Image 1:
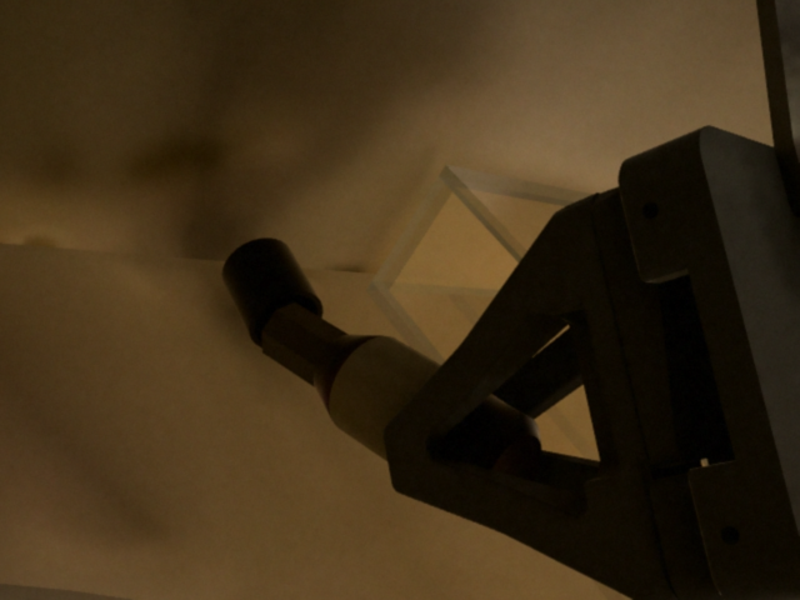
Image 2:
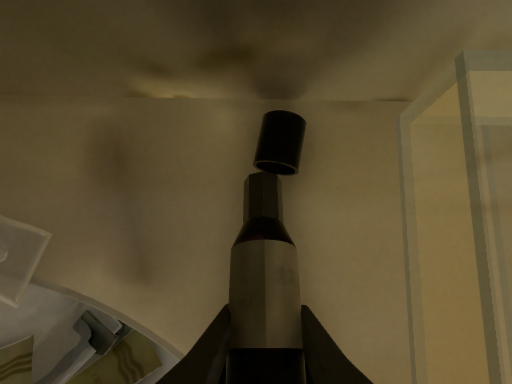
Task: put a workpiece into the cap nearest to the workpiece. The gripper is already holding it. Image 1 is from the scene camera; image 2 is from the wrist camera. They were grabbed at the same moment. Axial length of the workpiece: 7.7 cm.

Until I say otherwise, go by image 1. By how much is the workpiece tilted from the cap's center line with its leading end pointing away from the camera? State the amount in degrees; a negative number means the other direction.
4.3

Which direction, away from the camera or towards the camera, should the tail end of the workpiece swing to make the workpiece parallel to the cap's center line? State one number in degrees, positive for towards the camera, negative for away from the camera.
-4.3

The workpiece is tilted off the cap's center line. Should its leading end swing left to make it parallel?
no

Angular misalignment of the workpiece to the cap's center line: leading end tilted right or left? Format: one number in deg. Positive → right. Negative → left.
-21.4

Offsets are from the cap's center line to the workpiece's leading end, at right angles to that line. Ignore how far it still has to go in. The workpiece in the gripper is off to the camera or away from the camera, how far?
To the camera, 4.6 mm.

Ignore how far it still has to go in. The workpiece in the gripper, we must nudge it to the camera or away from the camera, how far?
Away from the camera, 4.6 mm.
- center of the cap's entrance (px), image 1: x=286, y=320
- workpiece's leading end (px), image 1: x=285, y=332
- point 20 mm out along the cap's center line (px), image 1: x=314, y=371
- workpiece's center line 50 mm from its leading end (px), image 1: x=422, y=418
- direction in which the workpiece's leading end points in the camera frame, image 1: [-0.70, -0.38, 0.61]
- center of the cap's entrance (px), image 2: x=275, y=168
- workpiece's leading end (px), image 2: x=262, y=181
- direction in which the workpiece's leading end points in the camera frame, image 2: [0.00, -0.86, 0.51]
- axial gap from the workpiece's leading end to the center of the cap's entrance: 7.5 mm
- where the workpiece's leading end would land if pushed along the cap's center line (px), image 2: x=265, y=165
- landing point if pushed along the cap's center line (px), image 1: x=275, y=313
